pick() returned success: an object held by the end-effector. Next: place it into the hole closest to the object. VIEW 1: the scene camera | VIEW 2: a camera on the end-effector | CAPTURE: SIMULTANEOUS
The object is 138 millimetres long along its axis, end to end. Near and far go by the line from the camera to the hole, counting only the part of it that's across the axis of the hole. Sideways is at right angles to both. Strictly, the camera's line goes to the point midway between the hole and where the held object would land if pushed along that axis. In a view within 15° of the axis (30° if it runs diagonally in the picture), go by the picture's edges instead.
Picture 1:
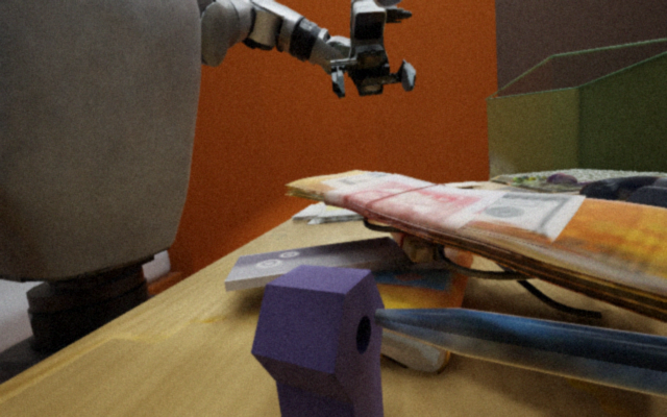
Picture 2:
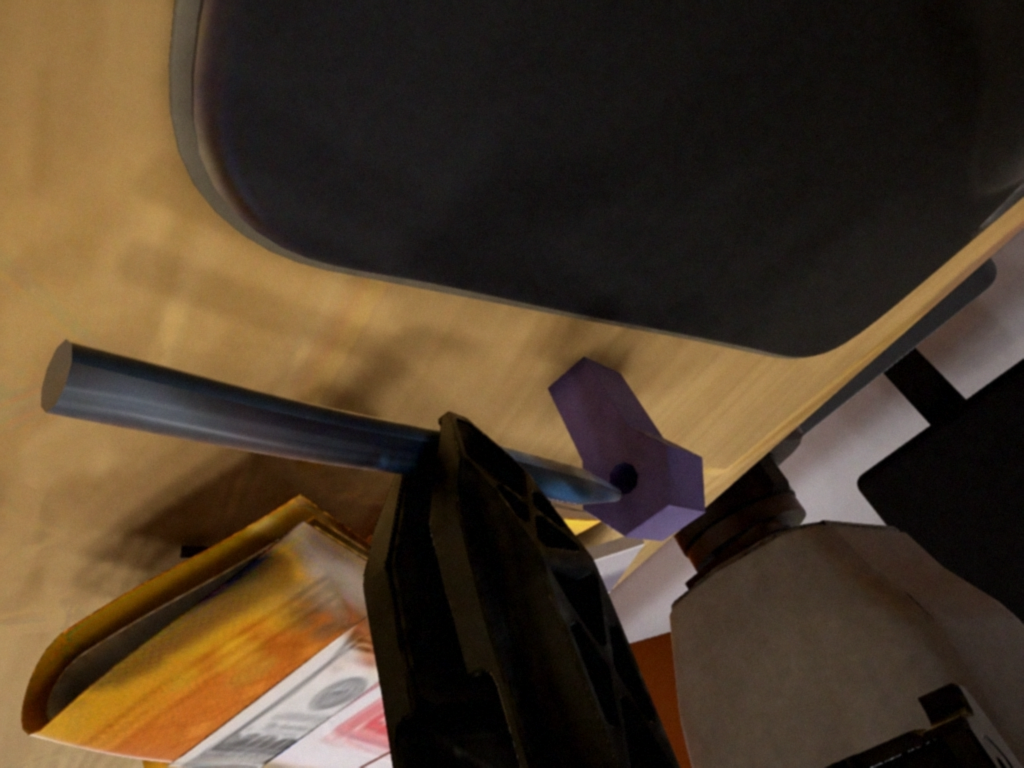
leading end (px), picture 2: [615, 494]
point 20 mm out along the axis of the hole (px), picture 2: [584, 469]
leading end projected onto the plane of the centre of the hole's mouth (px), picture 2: [620, 495]
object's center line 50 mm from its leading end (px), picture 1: [639, 357]
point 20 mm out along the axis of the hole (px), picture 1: [447, 349]
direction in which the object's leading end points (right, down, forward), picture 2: [0.65, 0.23, 0.73]
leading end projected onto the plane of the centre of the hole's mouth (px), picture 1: [367, 315]

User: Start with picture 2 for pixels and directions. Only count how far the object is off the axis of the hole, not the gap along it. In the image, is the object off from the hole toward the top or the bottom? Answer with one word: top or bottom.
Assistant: bottom

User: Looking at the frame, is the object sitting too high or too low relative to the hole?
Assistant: Too low
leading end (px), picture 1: [376, 316]
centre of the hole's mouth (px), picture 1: [363, 334]
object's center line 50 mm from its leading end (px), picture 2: [497, 471]

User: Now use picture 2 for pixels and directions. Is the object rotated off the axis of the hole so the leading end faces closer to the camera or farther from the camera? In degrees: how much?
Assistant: closer, 1.2 degrees
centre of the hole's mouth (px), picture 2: [623, 478]
